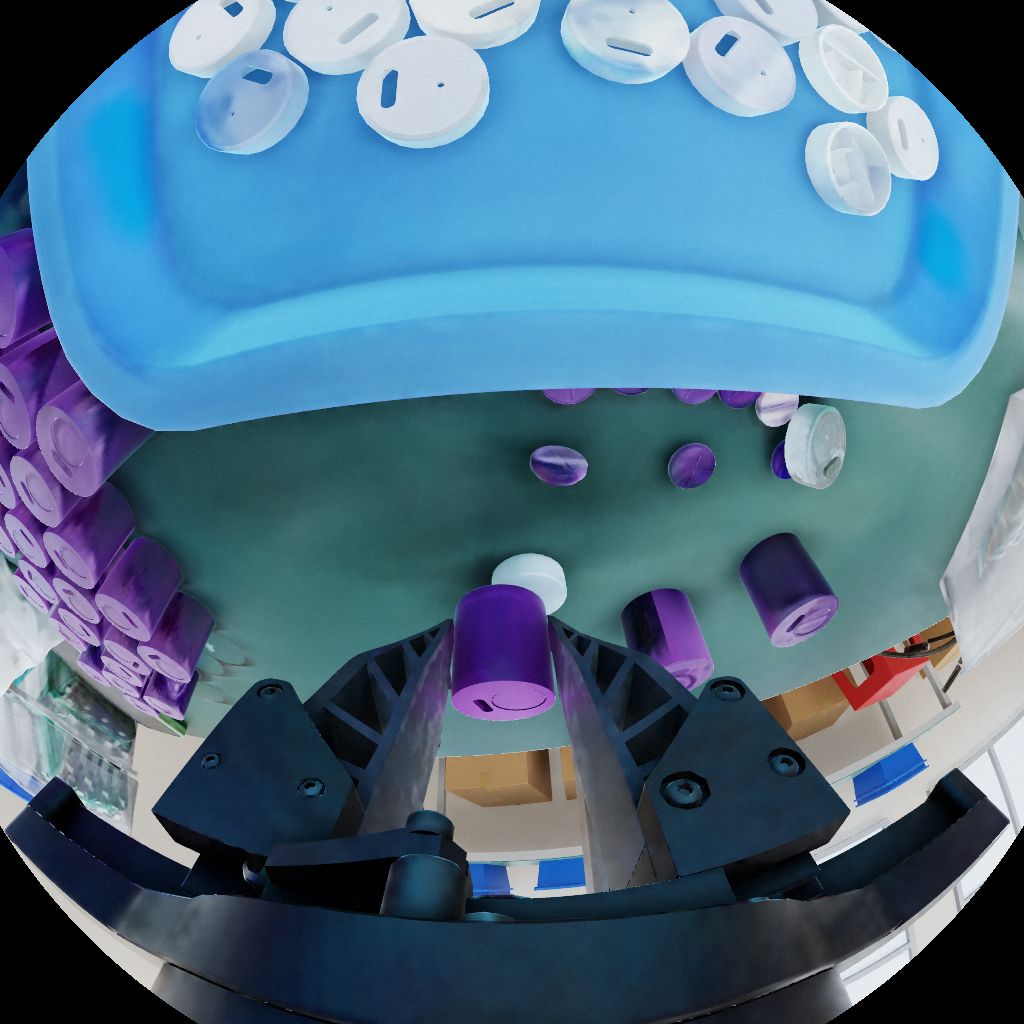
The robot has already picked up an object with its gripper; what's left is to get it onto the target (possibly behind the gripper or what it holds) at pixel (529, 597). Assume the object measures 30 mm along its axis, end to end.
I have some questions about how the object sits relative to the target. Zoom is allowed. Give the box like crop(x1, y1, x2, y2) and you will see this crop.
crop(390, 510, 610, 730)
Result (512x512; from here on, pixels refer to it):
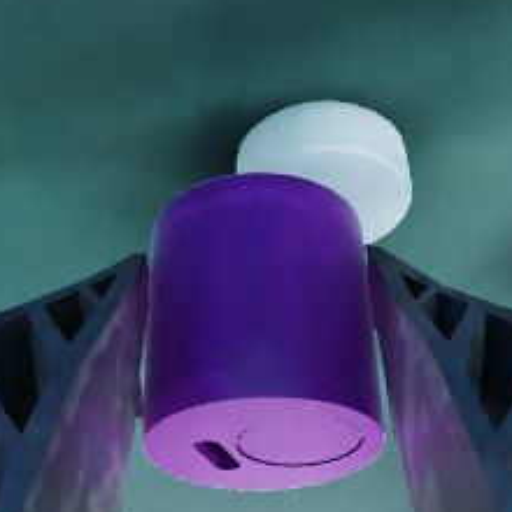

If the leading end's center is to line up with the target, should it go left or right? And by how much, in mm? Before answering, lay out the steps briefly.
Leading end at (257, 237), target at (325, 204)
Gap along the axis ≈ 3.1 mm
Pushed straight on, it lands at (257, 218)
Its miss has a component of 68.7 px left
Scale that way ≈ 7.61 px/mm
Offset = 68.7 / 7.61 = 9.0 mm
Answer: right, 9.0 mm

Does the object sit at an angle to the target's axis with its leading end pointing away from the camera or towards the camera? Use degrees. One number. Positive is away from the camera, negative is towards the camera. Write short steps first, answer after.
Leading end at (257, 237)
30 mm back along its center line: (264, 449)
If it were straight, that would be at (262, 446)
The difference has a component of 3.1 px away from the camera
At about 3.65 px/mm, that's 3.1 / 3.65 = 0.8 mm
Its tail end leans asin(0.8 / 30) = 2° that way, so its leading end points towards the camera
Answer: -2

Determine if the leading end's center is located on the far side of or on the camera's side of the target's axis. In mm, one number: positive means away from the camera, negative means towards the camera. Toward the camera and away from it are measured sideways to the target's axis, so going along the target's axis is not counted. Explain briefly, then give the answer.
Leading end at (257, 237), target at (325, 204)
Gap along the axis ≈ 3.1 mm
Pushed straight on, it lands at (257, 218)
Its miss has a component of 10.8 px away from the camera
Scale that way ≈ 4.73 px/mm
Offset = 10.8 / 4.73 = 2.3 mm
Answer: +2.3

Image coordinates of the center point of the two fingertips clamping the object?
(260, 309)

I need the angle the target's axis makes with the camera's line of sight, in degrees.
51°

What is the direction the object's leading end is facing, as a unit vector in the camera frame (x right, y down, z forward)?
[-0.04, -0.65, 0.76]
